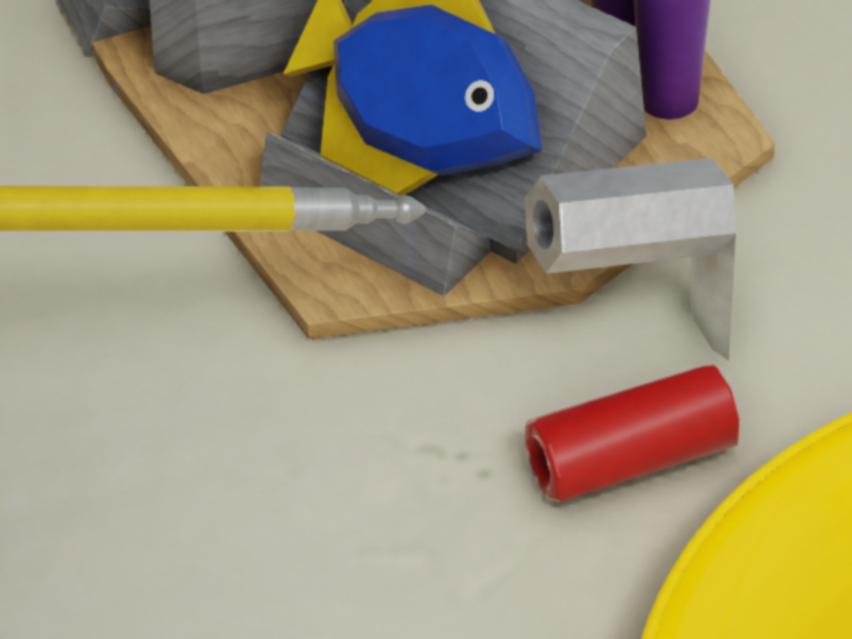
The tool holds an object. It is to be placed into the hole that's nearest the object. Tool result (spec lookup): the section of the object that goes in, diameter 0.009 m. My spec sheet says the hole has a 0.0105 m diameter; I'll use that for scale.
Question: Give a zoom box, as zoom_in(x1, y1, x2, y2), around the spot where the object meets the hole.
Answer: zoom_in(270, 40, 580, 350)
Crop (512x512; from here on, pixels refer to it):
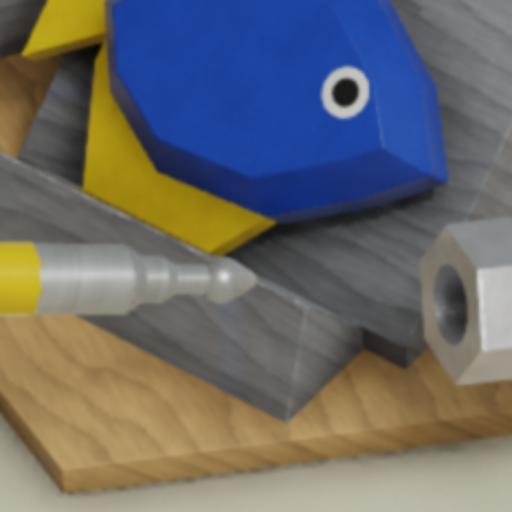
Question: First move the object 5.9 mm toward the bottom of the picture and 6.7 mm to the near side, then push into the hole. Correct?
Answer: No. Tilt the object's rear end 6° toward the bottom of the picture, pivoting on its leading end. Then make that move, and push it straight in.
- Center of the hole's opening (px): [450, 305]
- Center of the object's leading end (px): [254, 279]
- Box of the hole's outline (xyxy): [433, 264, 467, 345]
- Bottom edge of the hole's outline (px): [454, 345]
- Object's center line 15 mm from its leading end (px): [143, 279]
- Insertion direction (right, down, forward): [0.92, -0.11, 0.37]
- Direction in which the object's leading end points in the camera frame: [0.94, -0.01, 0.35]
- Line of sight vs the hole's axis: 66°
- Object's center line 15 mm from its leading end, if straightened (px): [145, 291]
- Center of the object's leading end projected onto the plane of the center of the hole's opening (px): [424, 261]
